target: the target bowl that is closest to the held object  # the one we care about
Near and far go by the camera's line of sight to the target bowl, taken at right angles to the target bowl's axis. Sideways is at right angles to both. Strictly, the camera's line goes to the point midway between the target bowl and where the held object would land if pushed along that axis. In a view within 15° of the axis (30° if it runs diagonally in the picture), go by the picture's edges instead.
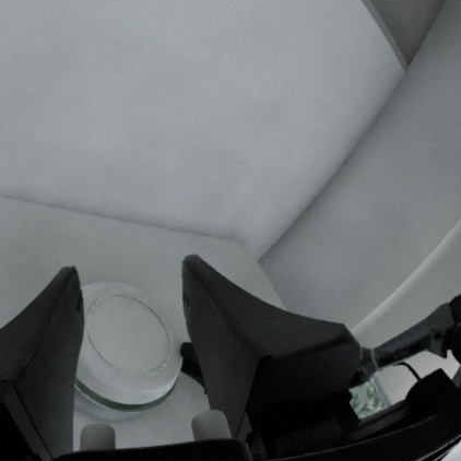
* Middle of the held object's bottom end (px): x=122, y=339
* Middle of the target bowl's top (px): x=122, y=349
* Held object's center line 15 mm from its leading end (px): x=128, y=334
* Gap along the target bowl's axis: 1.67 cm
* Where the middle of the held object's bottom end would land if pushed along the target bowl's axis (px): x=117, y=345
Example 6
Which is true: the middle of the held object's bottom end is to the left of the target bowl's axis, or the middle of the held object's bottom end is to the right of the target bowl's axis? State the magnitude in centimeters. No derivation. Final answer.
Left, 0.93 cm
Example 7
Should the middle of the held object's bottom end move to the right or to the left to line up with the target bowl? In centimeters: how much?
Right, 0.93 cm
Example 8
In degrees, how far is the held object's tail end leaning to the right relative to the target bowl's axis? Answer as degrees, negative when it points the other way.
1
